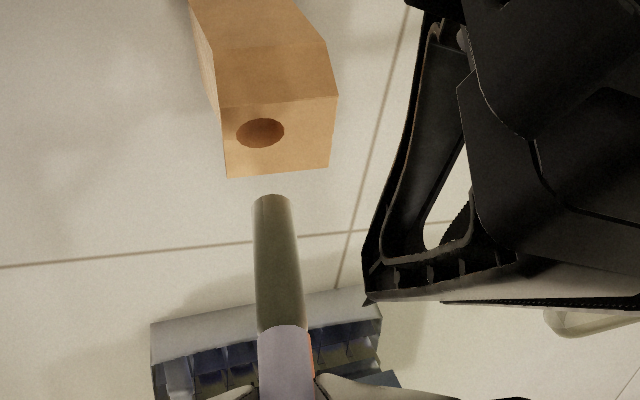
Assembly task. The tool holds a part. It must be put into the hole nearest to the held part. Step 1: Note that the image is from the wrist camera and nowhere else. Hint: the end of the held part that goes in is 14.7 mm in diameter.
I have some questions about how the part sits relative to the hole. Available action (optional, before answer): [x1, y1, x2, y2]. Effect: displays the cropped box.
[0, 20, 370, 390]
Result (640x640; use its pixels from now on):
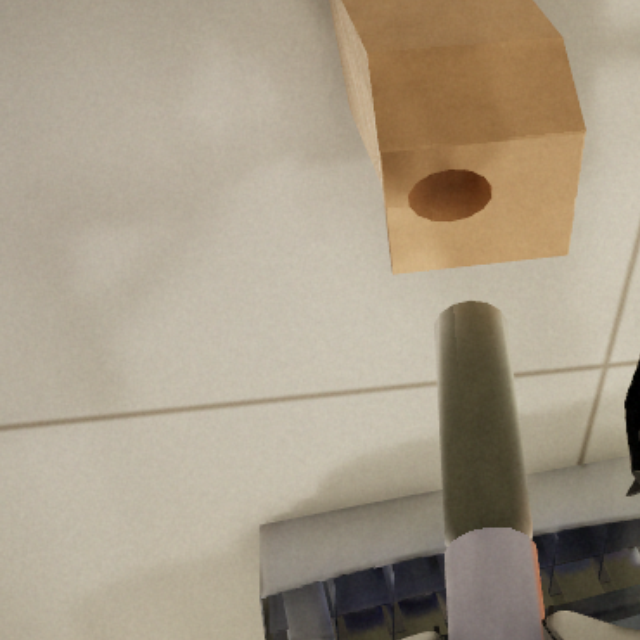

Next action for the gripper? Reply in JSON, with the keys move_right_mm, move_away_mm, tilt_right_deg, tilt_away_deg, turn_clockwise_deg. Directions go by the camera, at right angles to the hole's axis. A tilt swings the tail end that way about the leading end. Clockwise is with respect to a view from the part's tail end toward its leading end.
{"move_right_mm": 0.2, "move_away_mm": 0.5, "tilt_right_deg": 3, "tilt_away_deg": 16, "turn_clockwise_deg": 0}
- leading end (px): (470, 324)
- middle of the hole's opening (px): (450, 196)
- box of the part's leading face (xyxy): [434, 297, 506, 351]
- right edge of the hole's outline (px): (492, 190)
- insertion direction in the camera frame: [-0.18, -0.85, 0.50]
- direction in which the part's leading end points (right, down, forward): [-0.12, -0.67, 0.73]
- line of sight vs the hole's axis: 53 deg
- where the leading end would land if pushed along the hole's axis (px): (449, 195)
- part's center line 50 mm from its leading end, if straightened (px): (510, 570)
